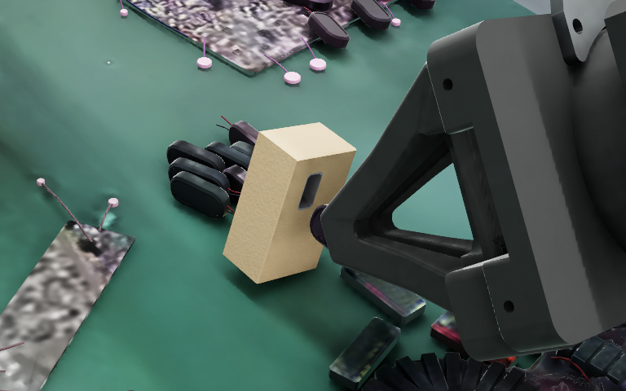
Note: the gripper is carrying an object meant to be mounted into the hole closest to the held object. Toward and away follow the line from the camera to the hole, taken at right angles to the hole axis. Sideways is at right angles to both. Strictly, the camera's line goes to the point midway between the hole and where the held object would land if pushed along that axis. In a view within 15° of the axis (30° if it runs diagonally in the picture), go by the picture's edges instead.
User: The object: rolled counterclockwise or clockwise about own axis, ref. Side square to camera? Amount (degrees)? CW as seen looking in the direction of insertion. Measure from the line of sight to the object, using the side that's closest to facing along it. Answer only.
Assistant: Counterclockwise, 26.2°
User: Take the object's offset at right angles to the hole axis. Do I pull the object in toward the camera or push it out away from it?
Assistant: Push it out away from the camera, 3 mm.
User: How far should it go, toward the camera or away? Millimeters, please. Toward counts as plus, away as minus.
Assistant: -3 mm
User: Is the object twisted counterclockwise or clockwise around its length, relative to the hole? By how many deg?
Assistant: Clockwise, 7.6°
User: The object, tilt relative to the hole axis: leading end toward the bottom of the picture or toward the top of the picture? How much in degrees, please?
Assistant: Down, 0.2°
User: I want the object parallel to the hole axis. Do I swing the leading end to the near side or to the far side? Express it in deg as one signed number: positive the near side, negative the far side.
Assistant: 0.0
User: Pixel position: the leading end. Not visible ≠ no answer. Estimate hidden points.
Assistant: (315,214)
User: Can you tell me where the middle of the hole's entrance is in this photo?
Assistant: (310,191)
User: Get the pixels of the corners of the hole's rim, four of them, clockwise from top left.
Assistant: (308,175), (322,173), (311,206), (297,209)
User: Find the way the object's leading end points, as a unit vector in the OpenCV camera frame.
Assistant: [-0.66, -0.51, 0.55]
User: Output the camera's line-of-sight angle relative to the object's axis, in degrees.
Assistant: 57.3°
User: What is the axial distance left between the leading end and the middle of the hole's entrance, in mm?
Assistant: 9 mm
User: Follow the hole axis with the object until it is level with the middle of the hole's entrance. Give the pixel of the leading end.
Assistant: (296,198)
